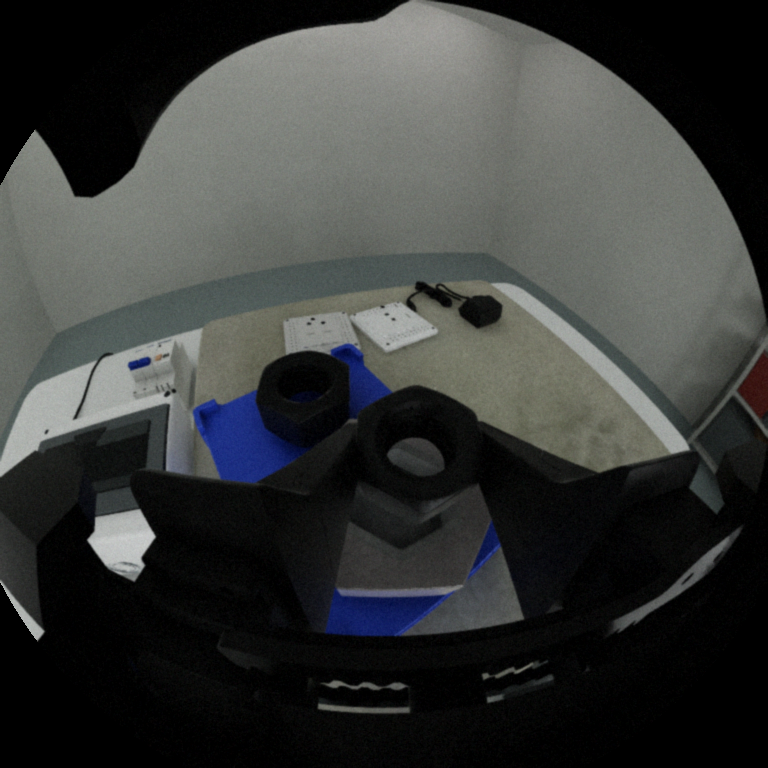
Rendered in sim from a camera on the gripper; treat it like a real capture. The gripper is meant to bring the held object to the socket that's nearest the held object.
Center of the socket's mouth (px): (399, 494)
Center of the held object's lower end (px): (413, 467)
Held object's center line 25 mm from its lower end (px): (420, 442)
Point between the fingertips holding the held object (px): (410, 435)
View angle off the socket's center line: 25 degrees
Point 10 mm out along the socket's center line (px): (401, 485)
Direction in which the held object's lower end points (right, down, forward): [0.00, 0.58, 0.81]
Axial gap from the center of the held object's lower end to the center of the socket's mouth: 18.9 mm
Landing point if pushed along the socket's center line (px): (407, 488)
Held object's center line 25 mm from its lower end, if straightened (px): (425, 430)
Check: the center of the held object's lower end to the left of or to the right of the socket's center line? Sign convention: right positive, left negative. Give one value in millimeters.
+2.6
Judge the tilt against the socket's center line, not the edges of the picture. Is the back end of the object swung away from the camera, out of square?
No
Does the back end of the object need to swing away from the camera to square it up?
Yes
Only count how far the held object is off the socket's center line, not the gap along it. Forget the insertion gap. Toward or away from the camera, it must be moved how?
Toward the camera
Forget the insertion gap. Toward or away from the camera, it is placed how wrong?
Too far away from the camera
